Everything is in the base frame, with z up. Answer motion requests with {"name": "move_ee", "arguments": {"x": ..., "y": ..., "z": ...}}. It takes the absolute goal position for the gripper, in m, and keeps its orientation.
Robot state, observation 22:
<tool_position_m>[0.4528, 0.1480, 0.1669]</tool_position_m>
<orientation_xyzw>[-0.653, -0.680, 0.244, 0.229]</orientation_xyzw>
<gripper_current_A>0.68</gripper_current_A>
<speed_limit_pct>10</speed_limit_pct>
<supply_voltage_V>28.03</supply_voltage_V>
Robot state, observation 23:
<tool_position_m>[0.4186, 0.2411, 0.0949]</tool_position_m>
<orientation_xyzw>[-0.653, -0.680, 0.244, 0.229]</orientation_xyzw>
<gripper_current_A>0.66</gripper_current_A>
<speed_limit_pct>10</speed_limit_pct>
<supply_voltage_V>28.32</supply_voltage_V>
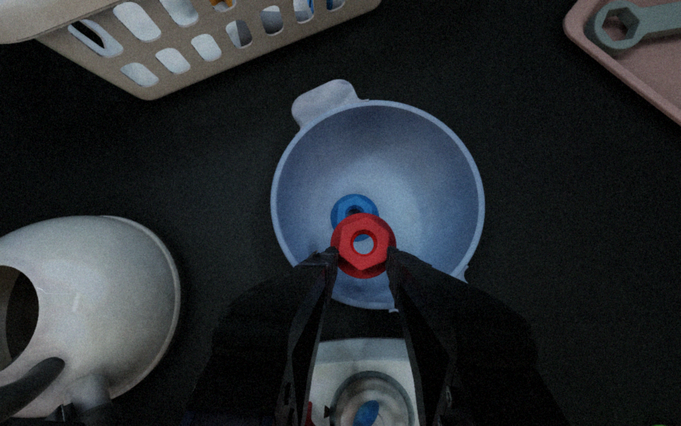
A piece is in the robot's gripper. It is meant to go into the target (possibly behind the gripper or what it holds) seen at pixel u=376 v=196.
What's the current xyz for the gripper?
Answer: [0.4186, 0.2411, 0.0949]
